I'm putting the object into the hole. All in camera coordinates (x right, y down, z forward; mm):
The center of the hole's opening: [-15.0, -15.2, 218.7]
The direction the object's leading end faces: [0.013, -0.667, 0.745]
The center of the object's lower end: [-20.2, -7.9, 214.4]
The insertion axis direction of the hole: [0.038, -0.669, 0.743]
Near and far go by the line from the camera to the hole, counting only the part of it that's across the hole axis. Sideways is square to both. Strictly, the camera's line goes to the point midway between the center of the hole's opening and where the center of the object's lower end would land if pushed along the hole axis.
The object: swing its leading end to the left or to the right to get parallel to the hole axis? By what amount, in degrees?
Right, 1.4°
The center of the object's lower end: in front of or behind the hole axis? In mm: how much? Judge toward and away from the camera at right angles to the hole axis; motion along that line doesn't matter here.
Behind, 3.4 mm
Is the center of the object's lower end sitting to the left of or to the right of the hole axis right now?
Left
